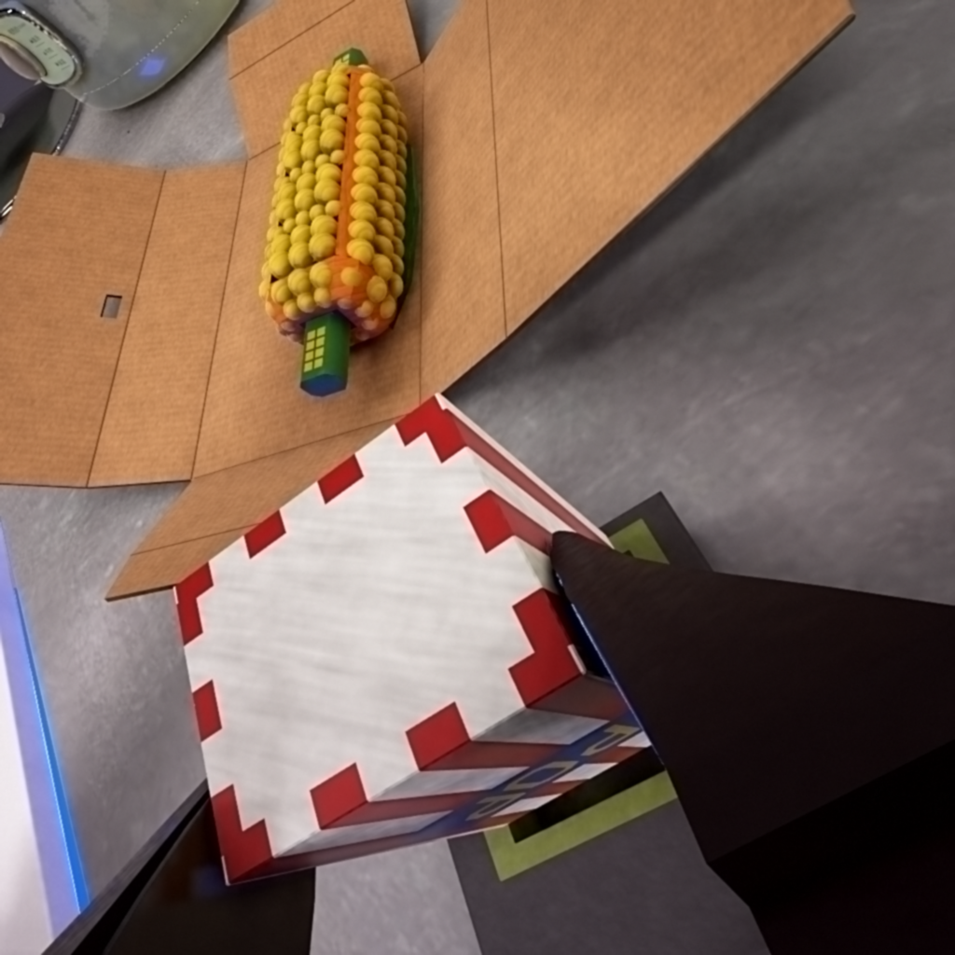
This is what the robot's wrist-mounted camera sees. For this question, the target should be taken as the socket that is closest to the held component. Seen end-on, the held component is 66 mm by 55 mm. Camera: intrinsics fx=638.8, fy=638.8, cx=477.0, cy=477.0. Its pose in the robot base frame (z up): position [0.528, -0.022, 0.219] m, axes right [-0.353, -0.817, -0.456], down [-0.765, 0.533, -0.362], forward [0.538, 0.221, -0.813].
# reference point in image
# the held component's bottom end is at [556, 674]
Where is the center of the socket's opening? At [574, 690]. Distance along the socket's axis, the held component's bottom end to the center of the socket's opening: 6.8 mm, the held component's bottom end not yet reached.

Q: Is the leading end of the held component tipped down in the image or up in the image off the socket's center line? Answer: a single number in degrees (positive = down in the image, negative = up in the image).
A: -1

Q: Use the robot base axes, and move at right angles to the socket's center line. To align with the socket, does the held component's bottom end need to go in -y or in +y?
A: -y

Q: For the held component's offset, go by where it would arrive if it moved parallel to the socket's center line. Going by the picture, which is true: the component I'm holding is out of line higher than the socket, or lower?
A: higher

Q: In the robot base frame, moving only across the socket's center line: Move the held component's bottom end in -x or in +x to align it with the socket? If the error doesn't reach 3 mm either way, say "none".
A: -x

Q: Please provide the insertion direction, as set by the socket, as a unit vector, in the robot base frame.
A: [0.00, 0.00, -1.00]

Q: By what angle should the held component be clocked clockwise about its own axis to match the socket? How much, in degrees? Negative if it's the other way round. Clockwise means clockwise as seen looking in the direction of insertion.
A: 2

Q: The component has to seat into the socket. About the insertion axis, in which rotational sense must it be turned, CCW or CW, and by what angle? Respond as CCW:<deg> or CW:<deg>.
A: CW:2

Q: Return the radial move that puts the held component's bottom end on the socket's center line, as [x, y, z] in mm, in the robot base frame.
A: [-4.6, -1.2, 0.0]

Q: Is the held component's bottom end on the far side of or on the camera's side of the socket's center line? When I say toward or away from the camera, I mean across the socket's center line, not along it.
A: far side

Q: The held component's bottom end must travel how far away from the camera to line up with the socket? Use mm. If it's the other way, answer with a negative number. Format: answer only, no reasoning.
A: -4

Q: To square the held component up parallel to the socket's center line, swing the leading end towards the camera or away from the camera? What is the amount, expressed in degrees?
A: 1 degree towards

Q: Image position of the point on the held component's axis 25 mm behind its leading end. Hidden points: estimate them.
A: [522, 666]

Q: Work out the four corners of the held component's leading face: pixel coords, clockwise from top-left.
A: [430, 647], [605, 534], [714, 709], [502, 827]

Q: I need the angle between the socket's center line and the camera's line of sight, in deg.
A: 20

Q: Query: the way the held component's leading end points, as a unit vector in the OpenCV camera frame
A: [0.44, 0.34, 0.83]

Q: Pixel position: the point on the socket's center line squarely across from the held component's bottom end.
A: [566, 688]

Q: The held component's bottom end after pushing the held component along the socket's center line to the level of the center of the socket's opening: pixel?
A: [564, 677]

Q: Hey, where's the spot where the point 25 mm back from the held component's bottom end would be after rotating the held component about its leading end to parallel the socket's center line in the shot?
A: [521, 663]
